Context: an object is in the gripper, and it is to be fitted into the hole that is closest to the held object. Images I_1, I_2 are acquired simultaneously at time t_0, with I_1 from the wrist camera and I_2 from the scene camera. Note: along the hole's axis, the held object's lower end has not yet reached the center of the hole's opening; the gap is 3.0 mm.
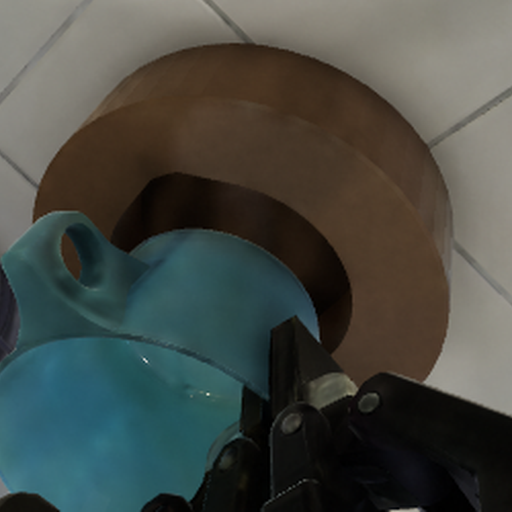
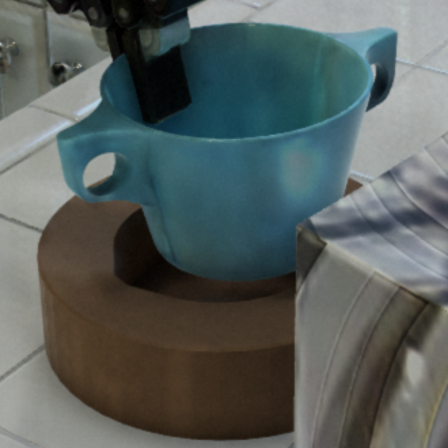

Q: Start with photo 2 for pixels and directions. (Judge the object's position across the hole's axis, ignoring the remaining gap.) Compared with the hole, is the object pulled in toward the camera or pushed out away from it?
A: Pulled in
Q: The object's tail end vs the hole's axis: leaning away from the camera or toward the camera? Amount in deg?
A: 1° away
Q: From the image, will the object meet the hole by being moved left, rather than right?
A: Yes
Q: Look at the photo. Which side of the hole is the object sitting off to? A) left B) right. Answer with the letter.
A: B
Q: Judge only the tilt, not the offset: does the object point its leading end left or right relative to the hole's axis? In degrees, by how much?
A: 1° right
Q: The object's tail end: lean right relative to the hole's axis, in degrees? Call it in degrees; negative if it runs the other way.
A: -1
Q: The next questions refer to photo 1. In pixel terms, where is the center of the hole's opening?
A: [225, 287]
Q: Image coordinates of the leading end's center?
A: [216, 310]
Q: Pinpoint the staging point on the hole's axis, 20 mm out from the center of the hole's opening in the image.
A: [207, 329]
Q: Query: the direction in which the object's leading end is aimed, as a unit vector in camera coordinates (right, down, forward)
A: [0.29, -0.46, 0.84]
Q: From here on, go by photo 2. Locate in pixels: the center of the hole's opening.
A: [222, 241]
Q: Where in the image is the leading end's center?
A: [243, 235]
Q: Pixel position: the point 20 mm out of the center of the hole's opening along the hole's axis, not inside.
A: [220, 195]
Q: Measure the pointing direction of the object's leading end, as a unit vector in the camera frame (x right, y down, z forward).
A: [0.05, 0.89, 0.44]
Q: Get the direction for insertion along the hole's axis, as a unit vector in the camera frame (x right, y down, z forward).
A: [0.04, 0.89, 0.45]
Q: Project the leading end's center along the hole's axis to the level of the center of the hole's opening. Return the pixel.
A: [243, 242]
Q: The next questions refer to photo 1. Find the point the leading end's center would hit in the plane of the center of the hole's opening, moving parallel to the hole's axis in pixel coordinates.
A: [218, 303]
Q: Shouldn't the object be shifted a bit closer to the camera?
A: Yes
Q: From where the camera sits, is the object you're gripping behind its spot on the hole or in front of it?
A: Behind
